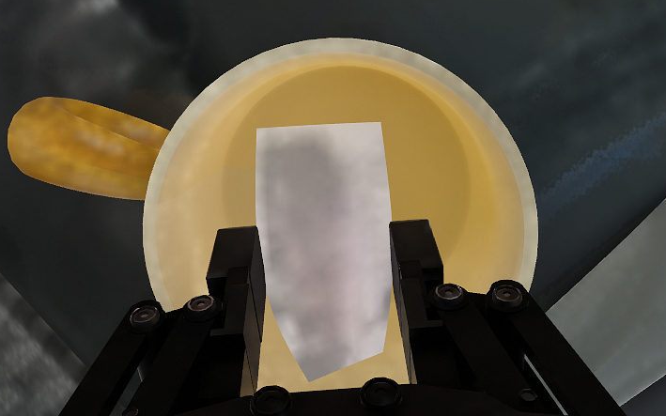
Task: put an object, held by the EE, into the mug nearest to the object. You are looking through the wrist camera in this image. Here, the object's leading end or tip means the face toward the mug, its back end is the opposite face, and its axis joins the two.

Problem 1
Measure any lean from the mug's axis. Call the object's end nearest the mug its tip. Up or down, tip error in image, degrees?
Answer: Down 15°
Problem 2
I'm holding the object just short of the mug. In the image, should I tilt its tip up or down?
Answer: Up
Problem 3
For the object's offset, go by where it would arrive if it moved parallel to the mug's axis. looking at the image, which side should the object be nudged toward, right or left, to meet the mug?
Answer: right
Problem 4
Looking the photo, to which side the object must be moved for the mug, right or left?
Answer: Right
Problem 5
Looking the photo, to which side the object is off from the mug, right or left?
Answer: Left
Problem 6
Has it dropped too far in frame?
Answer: Yes
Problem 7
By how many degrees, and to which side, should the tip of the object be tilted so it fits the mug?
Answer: 2° to the right
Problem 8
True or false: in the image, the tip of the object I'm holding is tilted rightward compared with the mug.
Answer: False
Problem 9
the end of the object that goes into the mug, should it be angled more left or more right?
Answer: right
